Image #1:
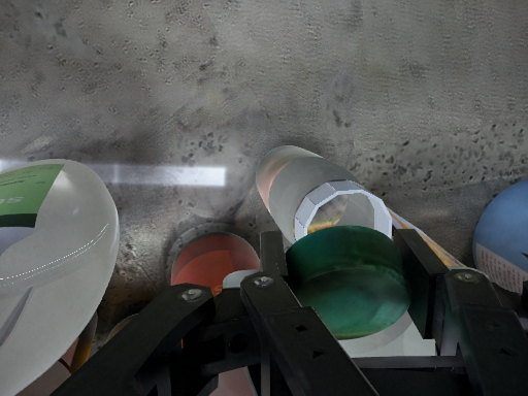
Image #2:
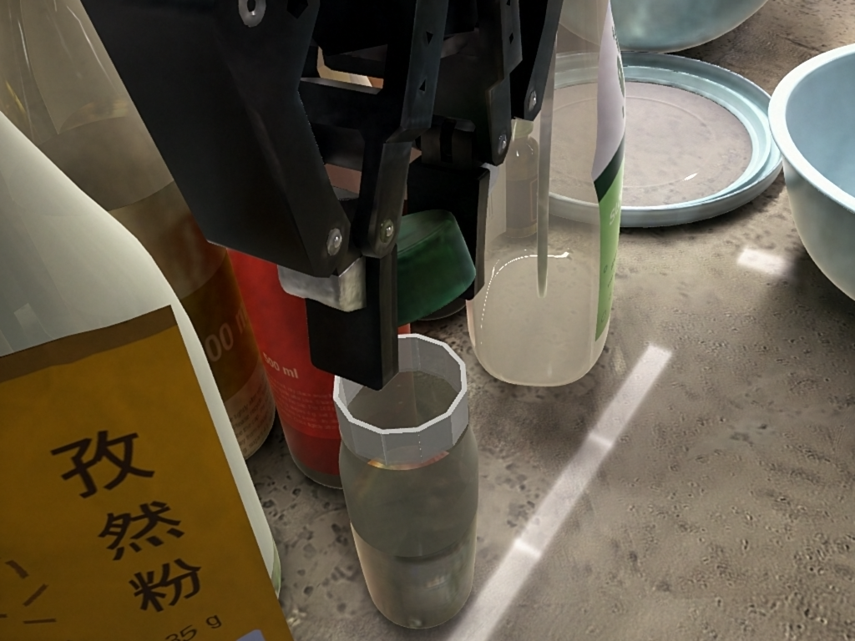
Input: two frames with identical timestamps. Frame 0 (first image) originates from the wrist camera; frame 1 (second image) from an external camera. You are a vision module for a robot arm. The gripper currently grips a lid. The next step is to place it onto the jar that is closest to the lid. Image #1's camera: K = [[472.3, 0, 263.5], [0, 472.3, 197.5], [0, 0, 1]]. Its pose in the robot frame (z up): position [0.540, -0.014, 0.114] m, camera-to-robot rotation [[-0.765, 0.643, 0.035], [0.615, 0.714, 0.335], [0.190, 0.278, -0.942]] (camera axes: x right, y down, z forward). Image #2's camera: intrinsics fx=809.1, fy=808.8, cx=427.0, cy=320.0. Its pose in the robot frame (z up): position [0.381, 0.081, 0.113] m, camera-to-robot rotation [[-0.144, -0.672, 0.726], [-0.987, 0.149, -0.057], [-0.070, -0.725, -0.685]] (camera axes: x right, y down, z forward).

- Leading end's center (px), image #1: (338, 265)
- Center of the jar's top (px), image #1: (348, 234)
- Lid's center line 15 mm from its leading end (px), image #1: (345, 301)
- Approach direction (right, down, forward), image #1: [-0.19, -0.28, 0.94]
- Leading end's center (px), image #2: (402, 301)
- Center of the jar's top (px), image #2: (399, 380)
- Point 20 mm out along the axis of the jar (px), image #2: (392, 327)
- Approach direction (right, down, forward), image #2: [0.07, 0.72, 0.69]
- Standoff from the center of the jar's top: 19 mm
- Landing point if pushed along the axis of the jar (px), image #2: (408, 351)
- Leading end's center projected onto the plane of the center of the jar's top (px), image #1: (322, 245)

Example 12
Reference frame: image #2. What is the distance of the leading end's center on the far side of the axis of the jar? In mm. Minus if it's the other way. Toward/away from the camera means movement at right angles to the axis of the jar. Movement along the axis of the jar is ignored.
11

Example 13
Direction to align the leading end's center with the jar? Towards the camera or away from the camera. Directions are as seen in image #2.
Towards

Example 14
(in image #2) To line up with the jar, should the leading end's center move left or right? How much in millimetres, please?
Left, 3 mm

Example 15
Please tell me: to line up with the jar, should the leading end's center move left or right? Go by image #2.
Left

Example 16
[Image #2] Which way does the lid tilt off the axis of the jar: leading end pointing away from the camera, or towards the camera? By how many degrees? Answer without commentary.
Towards, 23°

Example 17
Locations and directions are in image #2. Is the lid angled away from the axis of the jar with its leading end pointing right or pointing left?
Right

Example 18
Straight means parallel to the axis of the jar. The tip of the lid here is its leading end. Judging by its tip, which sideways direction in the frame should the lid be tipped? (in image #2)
Left

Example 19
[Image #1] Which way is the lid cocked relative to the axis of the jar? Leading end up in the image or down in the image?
Up

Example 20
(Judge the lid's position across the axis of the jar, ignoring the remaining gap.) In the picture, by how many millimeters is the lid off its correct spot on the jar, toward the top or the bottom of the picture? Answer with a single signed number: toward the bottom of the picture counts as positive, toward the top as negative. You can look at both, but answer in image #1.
+4 mm
